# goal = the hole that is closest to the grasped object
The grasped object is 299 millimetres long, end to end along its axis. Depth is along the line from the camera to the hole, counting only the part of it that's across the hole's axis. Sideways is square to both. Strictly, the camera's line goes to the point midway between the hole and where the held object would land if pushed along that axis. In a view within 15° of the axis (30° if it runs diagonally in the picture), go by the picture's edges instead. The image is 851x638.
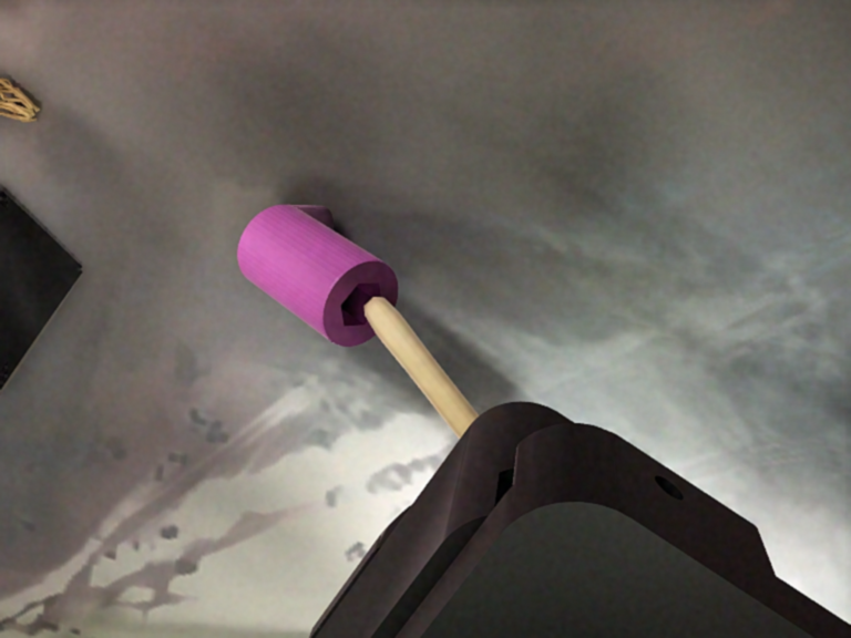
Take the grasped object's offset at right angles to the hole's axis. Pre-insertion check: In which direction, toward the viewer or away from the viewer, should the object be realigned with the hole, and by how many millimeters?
Toward the viewer, 1.0 mm
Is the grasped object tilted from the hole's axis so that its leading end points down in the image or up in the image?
up
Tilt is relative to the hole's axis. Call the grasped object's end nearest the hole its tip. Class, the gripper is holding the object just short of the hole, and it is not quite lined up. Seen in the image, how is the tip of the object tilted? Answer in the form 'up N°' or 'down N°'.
up 13.0°
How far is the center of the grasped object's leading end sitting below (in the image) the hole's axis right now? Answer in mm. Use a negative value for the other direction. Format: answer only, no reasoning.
-1.6
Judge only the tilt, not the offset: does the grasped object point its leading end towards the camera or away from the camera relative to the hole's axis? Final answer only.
away
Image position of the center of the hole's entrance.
x=361, y=304
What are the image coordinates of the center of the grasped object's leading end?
x=372, y=303
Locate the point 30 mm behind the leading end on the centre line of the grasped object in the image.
x=436, y=385
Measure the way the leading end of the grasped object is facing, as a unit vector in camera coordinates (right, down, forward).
[-0.48, -0.58, 0.65]
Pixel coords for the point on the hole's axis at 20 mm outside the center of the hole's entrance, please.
x=417, y=342
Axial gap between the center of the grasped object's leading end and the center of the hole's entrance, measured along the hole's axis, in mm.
1.5 mm
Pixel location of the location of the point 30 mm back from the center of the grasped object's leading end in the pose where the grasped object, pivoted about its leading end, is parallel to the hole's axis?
x=459, y=362
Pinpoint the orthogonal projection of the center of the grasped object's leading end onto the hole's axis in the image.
x=365, y=307
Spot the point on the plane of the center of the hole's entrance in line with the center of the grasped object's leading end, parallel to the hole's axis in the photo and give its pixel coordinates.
x=367, y=300
